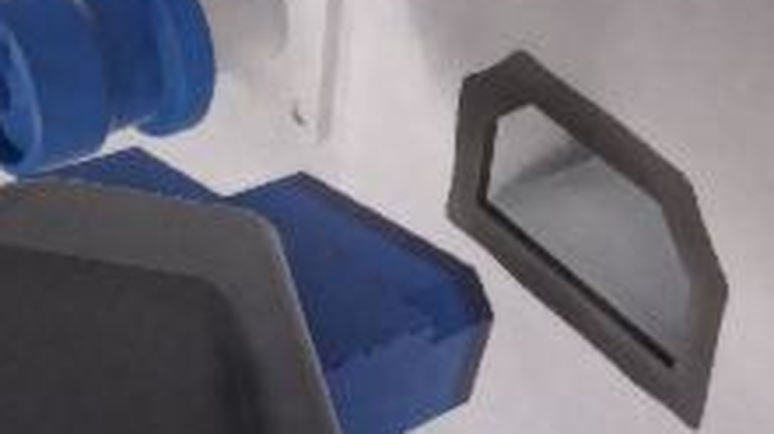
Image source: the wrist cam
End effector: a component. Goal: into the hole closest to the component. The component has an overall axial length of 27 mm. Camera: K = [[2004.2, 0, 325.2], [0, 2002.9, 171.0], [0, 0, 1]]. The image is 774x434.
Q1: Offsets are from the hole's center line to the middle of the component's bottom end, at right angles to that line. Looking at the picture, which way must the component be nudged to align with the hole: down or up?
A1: Down
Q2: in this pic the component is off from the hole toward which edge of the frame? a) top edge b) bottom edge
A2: a
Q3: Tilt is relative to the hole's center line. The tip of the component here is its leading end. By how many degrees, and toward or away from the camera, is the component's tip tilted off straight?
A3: 20 degrees, away from the camera.
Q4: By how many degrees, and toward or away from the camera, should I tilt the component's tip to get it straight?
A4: 20 degrees, toward the camera.
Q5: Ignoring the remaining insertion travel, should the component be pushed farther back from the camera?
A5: No.
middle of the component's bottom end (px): (371, 275)
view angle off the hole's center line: 54°
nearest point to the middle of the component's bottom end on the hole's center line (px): (400, 293)
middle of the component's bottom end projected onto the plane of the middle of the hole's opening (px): (549, 204)
